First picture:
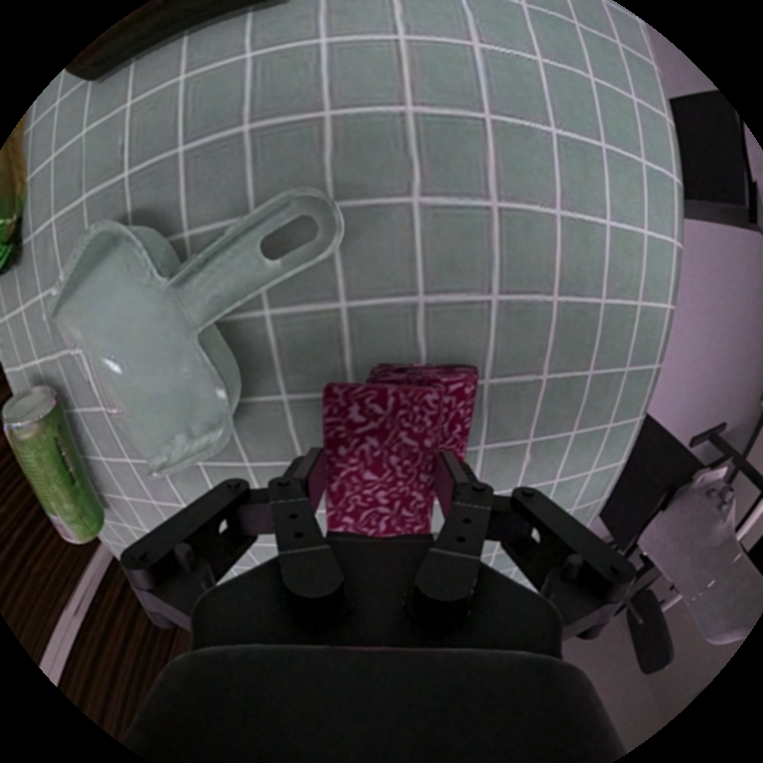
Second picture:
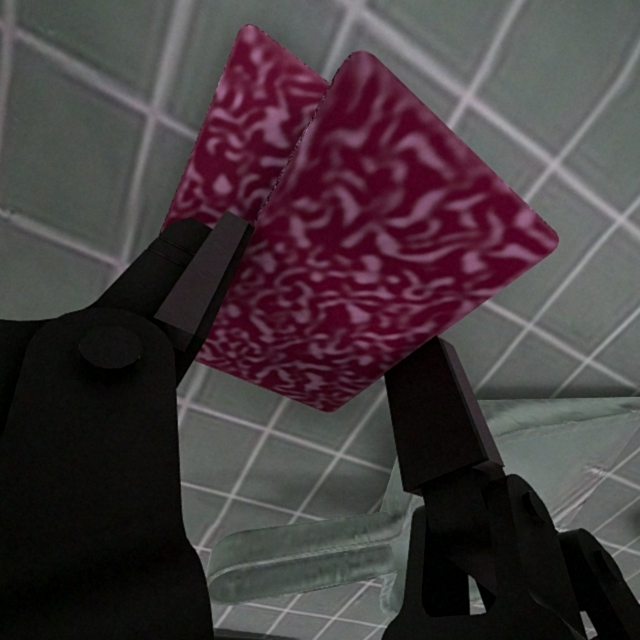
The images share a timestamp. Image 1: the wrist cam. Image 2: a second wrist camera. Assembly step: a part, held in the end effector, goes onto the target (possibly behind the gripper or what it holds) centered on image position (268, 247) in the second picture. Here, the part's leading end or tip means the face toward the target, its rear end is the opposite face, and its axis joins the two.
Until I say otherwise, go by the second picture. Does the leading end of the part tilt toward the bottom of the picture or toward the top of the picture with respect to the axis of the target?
Up
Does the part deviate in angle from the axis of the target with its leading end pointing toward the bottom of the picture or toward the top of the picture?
Up
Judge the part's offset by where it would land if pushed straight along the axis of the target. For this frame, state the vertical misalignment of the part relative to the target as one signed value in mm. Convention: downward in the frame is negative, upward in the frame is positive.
-12.2 mm
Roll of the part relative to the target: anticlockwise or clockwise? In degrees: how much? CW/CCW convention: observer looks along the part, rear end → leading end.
Clockwise, 1 degree
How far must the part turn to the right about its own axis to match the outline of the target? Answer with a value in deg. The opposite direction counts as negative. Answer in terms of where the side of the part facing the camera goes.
-1
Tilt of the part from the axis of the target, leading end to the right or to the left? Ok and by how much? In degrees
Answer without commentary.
Right, 6 degrees
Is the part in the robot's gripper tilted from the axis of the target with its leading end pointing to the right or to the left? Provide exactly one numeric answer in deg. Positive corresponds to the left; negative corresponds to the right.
-6
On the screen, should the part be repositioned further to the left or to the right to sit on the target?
It should be repositioned further to the left.
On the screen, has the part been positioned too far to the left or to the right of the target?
It has been positioned too far to the right.
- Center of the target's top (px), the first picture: (419, 447)
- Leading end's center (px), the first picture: (381, 470)
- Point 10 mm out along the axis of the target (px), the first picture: (422, 459)
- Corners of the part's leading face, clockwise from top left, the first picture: (324, 382), (443, 385), (429, 540), (328, 537)
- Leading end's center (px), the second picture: (335, 305)
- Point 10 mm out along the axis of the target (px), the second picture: (265, 254)
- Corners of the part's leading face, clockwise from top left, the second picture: (354, 37), (560, 237), (327, 410), (182, 351)
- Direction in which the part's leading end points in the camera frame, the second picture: [0.04, -0.67, 0.74]
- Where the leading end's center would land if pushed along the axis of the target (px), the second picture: (328, 284)
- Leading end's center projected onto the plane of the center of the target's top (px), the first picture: (379, 448)
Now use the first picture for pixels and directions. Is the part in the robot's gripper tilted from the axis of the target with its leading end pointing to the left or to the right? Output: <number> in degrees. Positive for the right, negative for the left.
1
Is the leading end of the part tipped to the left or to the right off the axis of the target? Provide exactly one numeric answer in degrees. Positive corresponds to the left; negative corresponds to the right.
-1
